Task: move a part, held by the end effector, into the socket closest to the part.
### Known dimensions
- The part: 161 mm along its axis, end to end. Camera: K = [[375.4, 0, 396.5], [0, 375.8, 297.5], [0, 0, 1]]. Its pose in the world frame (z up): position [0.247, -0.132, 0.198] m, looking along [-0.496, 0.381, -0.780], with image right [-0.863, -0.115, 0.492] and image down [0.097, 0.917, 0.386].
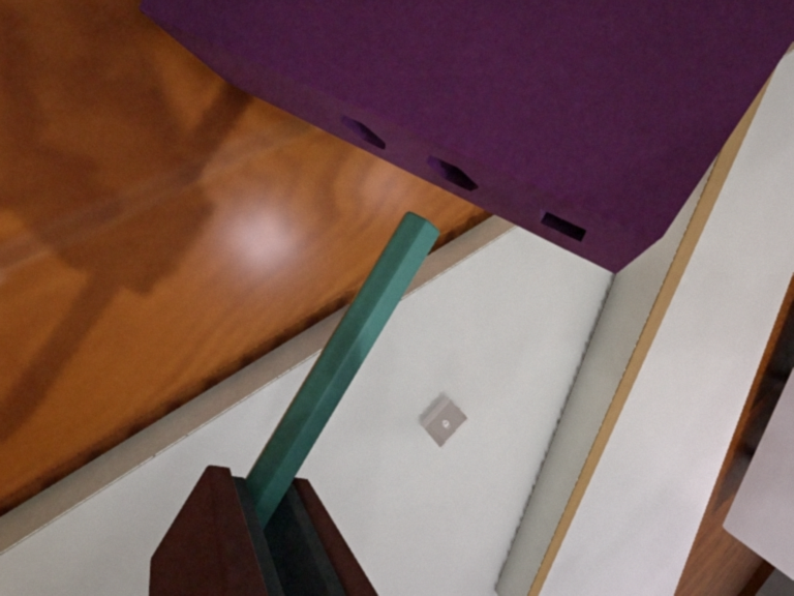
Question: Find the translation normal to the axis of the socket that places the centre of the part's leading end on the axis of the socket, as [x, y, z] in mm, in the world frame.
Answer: [-1.6, 0.9, -2.3]
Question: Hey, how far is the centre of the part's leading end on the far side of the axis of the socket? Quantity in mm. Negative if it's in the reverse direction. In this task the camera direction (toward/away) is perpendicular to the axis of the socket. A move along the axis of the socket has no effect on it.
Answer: -2.9
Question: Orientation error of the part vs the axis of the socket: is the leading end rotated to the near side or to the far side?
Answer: Far side
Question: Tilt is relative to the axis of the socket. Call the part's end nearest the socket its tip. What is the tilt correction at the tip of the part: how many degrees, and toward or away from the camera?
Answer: 8° toward the camera
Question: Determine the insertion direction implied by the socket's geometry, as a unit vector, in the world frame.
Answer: [-0.47, -0.88, 0.00]
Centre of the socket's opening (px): (451, 174)
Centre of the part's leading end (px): (422, 222)
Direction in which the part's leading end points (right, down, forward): [0.51, -0.86, 0.03]
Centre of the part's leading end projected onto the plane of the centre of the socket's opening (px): (452, 170)
